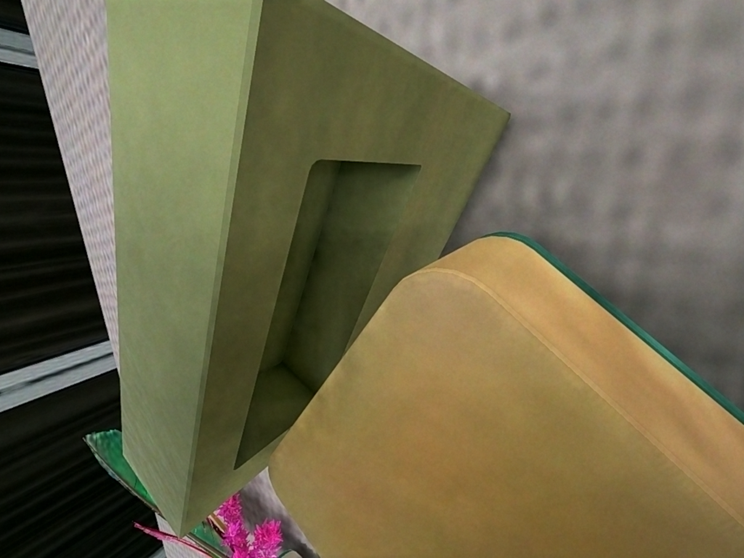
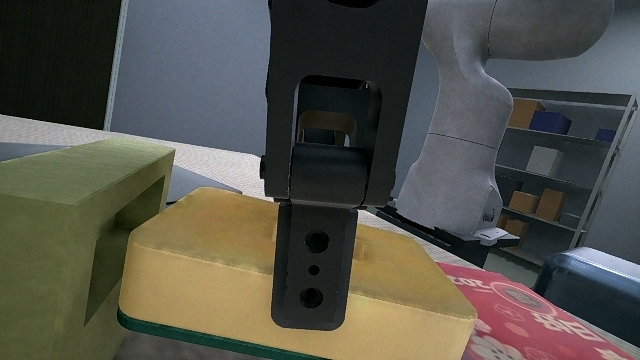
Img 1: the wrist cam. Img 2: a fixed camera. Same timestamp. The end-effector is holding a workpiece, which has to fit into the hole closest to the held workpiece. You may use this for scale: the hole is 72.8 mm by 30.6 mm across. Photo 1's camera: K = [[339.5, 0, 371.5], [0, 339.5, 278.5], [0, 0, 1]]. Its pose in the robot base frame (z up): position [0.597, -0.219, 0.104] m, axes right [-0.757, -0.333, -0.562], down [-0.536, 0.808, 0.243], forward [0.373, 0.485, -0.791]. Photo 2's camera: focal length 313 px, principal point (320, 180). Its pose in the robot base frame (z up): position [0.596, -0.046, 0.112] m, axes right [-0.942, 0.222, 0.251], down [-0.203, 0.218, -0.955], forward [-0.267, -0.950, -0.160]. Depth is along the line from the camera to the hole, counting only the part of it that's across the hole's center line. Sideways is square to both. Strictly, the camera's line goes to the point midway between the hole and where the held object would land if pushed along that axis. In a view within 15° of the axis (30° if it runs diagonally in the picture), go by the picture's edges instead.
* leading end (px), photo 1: (361, 358)
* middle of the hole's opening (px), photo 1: (320, 330)
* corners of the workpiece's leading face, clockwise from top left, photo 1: (407, 264), (484, 227), (343, 396), (261, 465)
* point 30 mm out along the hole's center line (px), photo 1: (438, 430)
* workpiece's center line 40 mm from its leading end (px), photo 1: (520, 533)
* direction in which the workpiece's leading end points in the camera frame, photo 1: [-0.68, -0.68, 0.27]
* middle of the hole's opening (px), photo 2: (135, 230)
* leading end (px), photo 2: (165, 236)
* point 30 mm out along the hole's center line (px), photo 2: (216, 242)
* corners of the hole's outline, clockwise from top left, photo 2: (98, 227), (165, 173), (155, 231), (83, 328)
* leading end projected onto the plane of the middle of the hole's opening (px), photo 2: (135, 232)
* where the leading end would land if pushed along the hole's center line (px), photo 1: (324, 326)
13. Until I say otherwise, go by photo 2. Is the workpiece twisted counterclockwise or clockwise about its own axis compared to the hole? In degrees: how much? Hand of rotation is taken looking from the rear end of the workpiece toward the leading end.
counterclockwise, 1.8°
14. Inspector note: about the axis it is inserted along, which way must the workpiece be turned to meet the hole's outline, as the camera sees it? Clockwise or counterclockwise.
clockwise
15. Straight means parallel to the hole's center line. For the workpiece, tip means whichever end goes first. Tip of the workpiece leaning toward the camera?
No
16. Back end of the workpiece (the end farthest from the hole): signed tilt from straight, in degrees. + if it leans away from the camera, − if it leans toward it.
-10.0°
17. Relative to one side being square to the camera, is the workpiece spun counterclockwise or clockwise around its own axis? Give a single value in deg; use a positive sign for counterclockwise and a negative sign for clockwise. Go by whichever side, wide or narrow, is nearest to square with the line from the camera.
26.9
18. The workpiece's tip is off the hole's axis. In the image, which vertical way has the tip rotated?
Up
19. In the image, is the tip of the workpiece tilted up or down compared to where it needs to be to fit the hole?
up
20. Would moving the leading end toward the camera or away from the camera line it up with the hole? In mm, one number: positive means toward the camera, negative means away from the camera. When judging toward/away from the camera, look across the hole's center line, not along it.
0.9
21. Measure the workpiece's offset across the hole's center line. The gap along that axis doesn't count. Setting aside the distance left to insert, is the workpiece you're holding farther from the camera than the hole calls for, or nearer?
Farther
